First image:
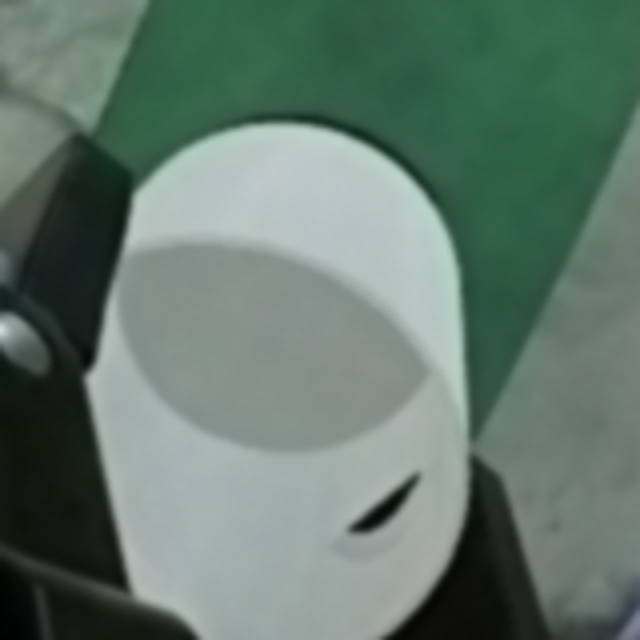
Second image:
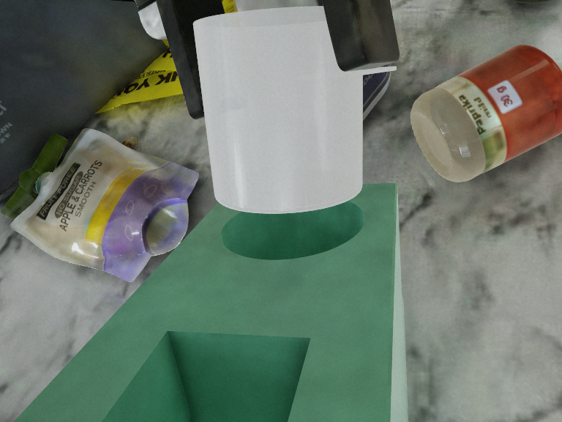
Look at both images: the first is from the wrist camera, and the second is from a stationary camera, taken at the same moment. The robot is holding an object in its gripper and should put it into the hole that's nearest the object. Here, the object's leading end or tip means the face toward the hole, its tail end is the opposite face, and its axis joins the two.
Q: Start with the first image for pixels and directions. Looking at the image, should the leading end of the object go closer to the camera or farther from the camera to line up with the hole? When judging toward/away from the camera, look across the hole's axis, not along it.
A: farther

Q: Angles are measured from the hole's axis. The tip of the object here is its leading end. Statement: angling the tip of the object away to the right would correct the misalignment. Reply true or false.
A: false

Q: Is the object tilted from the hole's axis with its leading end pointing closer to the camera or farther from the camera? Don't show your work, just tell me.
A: closer

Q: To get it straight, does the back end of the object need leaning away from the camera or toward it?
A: Toward the camera

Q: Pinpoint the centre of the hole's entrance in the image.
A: (285, 285)

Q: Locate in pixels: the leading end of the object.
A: (282, 295)

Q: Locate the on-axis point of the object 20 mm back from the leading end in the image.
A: (259, 355)

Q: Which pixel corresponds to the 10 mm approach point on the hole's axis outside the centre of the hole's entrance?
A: (282, 306)

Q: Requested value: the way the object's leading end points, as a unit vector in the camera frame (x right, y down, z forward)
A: [0.19, -0.14, 0.97]

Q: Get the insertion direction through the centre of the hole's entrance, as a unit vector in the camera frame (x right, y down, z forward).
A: [0.11, -0.07, 0.99]

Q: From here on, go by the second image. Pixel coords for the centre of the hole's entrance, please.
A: (291, 223)

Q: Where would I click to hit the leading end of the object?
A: (288, 191)

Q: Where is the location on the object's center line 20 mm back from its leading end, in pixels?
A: (284, 125)

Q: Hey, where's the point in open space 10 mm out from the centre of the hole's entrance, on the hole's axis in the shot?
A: (287, 193)

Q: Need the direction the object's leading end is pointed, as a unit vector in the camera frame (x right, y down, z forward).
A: [0.07, 0.95, 0.31]

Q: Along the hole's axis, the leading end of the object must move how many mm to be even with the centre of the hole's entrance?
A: 11.5 mm

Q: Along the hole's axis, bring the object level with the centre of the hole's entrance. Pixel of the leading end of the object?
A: (293, 225)

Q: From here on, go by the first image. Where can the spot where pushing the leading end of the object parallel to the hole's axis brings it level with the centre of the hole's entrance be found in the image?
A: (285, 271)
